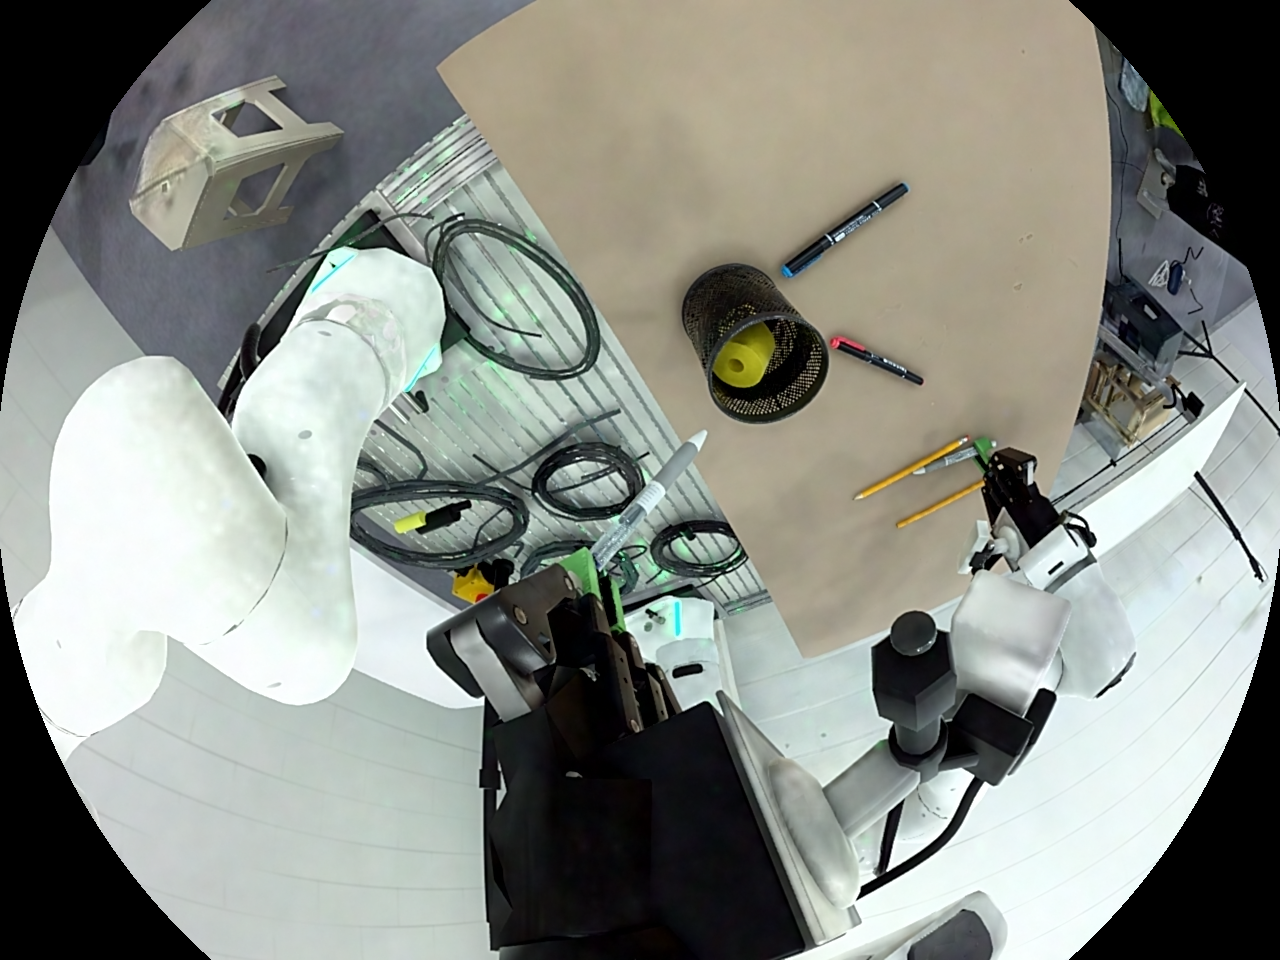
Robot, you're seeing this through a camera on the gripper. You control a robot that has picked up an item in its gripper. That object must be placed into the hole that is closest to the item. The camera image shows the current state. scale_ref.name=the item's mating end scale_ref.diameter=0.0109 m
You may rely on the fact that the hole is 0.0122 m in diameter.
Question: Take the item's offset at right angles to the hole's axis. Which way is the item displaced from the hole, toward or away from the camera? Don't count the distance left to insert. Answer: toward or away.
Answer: toward
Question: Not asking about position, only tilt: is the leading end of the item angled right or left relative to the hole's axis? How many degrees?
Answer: right, 9.0 degrees
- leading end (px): (704, 431)
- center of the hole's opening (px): (735, 365)
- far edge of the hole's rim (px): (732, 371)
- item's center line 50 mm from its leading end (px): (657, 487)
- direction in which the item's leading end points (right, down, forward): [0.59, -0.66, 0.47]
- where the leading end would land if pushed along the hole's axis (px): (740, 364)
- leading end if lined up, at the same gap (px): (699, 432)
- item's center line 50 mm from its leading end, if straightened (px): (669, 495)
